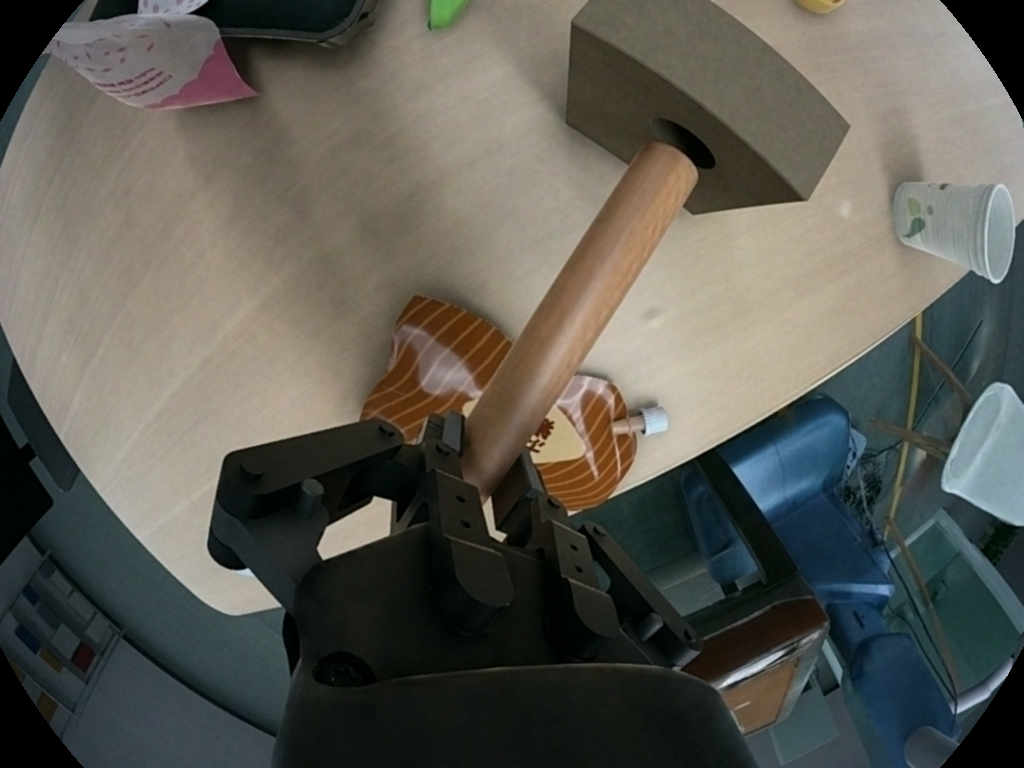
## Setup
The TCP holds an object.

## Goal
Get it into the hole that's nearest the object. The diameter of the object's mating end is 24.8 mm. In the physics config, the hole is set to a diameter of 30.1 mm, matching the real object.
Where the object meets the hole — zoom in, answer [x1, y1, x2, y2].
[520, 80, 800, 360]
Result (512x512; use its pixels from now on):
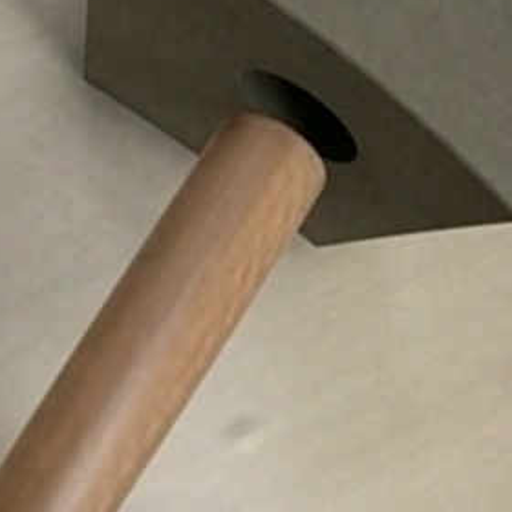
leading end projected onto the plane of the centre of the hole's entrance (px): (296, 120)

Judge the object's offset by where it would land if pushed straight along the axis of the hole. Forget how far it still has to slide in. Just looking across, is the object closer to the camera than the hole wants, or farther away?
farther away

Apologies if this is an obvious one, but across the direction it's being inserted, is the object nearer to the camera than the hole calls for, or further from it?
further

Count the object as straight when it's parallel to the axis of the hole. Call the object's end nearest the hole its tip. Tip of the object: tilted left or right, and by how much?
Left by 2.8°

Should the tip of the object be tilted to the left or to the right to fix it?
The tip should be tilted to the right.
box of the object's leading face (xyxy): [226, 108, 328, 184]

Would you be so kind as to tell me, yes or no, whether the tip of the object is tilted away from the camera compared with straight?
Yes

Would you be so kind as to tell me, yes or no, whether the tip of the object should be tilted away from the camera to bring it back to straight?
No
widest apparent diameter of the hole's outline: 146 px
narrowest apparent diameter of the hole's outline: 50 px
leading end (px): (277, 147)
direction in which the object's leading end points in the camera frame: [0.53, -0.82, -0.21]
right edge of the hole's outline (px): (354, 160)
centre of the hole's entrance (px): (296, 116)
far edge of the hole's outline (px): (282, 135)
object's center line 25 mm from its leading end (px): (220, 236)
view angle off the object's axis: 62.7°
